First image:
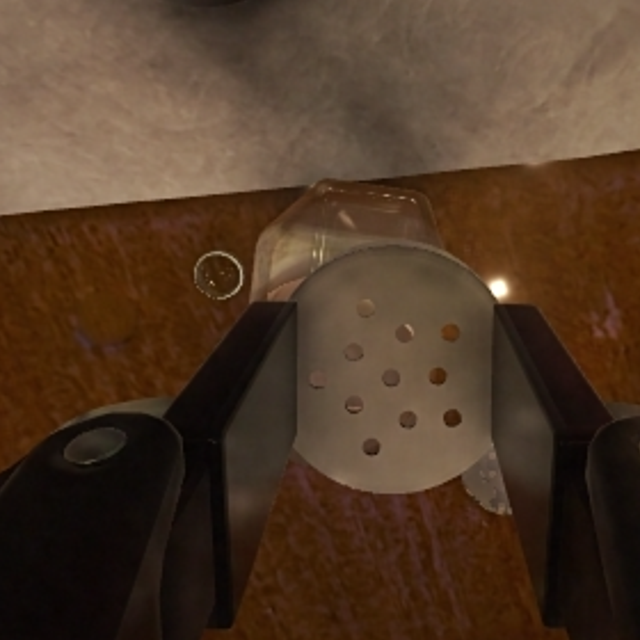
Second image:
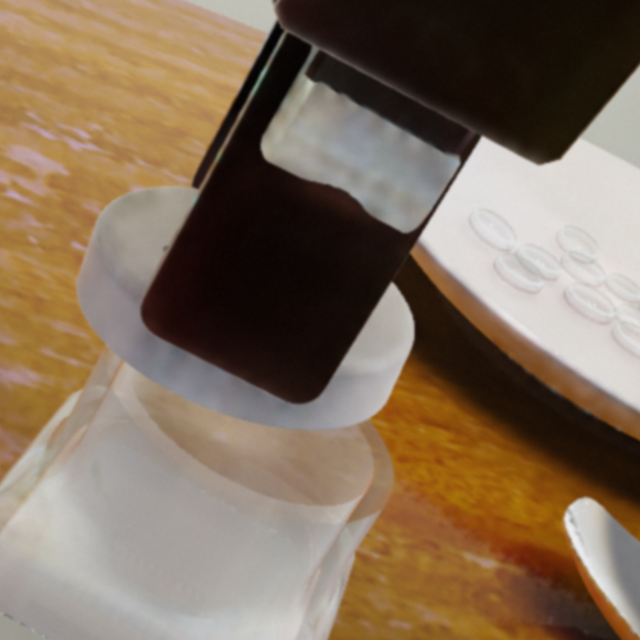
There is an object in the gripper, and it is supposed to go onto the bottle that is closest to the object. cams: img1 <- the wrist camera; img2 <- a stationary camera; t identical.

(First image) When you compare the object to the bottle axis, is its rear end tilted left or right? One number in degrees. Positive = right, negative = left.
-1
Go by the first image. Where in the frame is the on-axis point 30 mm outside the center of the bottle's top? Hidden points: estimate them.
[302, 485]
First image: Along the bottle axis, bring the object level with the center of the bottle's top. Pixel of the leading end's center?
[393, 348]
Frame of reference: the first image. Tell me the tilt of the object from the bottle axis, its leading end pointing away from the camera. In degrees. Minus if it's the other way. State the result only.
7
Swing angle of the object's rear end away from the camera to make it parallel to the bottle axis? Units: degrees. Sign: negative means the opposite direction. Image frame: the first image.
7
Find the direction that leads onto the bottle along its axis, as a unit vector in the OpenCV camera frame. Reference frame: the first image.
[-0.02, -0.17, 0.99]
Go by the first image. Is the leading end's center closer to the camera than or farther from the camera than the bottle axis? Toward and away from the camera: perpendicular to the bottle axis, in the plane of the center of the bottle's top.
closer
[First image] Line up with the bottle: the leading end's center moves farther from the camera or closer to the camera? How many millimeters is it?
6.7 mm farther
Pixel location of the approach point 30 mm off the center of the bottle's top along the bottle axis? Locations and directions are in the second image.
[375, 201]
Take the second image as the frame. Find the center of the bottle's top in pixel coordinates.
[252, 411]
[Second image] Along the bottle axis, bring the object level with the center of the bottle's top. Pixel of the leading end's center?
[225, 348]
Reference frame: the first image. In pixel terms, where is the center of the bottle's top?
[331, 374]
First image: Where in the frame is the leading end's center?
[393, 355]
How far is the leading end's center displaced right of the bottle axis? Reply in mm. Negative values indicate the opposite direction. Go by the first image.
10.3
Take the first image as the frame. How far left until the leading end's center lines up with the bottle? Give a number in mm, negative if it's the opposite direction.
10.3
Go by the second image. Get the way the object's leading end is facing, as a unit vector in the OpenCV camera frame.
[-0.33, 0.83, 0.44]
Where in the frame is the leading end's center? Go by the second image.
[235, 330]
